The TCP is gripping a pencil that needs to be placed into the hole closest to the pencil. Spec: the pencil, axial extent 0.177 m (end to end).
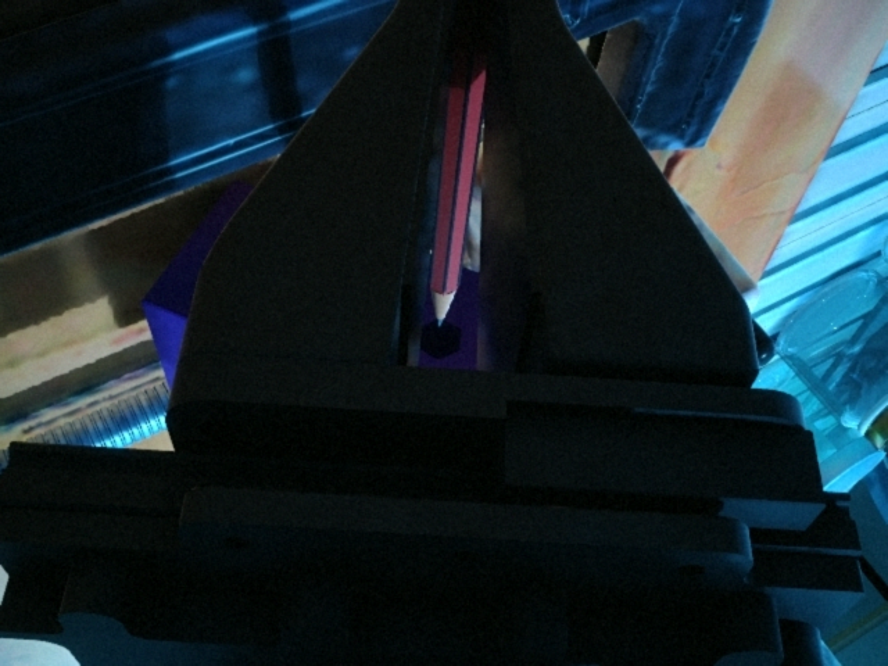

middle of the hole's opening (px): (439, 338)
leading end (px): (439, 325)
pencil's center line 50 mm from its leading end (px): (453, 201)
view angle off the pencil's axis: 28°
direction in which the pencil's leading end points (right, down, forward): [-0.06, 0.45, 0.89]
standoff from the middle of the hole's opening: 6.6 mm
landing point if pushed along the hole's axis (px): (437, 341)
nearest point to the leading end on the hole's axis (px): (441, 322)

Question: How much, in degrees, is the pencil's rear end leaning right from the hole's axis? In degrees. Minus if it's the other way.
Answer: 1

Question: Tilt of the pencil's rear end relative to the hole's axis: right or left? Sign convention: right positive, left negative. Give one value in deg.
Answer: 1

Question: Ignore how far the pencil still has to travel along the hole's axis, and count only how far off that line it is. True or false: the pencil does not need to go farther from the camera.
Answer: False

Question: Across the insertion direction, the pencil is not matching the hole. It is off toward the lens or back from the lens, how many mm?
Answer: Toward the lens, 0.8 mm.

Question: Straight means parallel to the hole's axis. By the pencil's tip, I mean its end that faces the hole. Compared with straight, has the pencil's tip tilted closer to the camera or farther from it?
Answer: Farther from the camera.

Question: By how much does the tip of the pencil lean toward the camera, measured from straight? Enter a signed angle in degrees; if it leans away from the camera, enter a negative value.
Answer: -7°
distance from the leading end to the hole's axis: 0.9 mm
